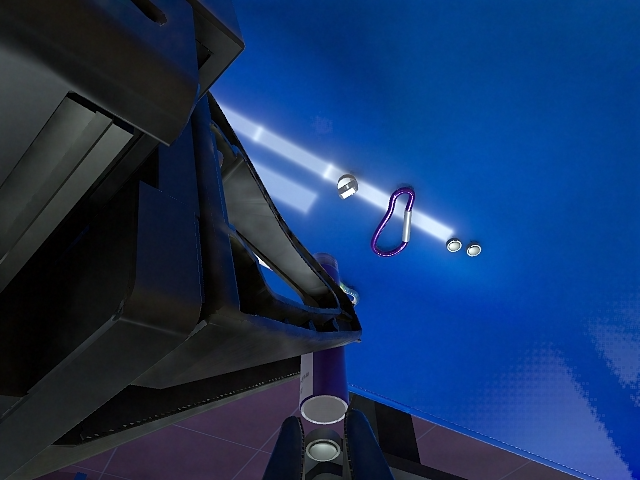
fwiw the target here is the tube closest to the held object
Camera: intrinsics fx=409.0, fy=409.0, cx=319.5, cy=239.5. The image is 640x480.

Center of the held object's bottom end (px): (322, 439)
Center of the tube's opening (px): (324, 409)
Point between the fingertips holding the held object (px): (323, 430)
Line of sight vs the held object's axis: 54°
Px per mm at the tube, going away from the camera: 2.3
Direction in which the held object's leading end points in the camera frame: [-0.01, -0.47, 0.88]
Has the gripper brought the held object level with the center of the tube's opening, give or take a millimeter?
No
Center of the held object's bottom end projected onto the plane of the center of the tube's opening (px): (322, 413)
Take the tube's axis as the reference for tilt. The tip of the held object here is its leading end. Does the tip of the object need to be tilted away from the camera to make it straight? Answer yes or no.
no
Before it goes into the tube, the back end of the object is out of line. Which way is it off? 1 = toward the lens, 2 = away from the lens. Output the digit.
1
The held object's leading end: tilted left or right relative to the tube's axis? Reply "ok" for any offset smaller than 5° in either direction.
ok
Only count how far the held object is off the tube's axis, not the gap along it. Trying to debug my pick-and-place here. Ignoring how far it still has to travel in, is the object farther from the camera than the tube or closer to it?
Farther
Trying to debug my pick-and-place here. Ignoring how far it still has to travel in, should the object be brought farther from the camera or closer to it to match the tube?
Closer
